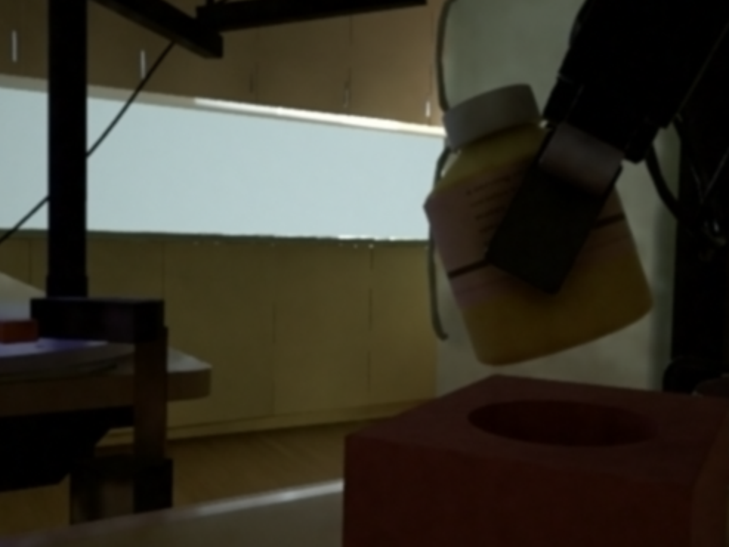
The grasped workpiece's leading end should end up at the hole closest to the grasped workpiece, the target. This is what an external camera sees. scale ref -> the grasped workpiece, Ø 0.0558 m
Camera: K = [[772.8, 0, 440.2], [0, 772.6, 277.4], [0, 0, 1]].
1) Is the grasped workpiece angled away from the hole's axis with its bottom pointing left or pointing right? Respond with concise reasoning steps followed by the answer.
Bottom at (567, 339)
50 mm back along its center line: (512, 179)
If it were straight, that would be at (573, 168)
The difference has a component of 60.9 px left
At about 3.43 px/mm, that's 60.9 / 3.43 = 17.8 mm
Its upper end leans asin(17.8 / 50) = 21° that way, so its bottom points right
Answer: Right
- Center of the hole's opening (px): (562, 420)
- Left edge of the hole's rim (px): (467, 414)
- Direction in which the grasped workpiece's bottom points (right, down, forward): [0.32, 0.95, -0.01]
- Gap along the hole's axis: 25.2 mm
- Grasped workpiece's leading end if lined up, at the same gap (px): (565, 337)
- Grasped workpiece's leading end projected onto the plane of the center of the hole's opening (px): (564, 423)
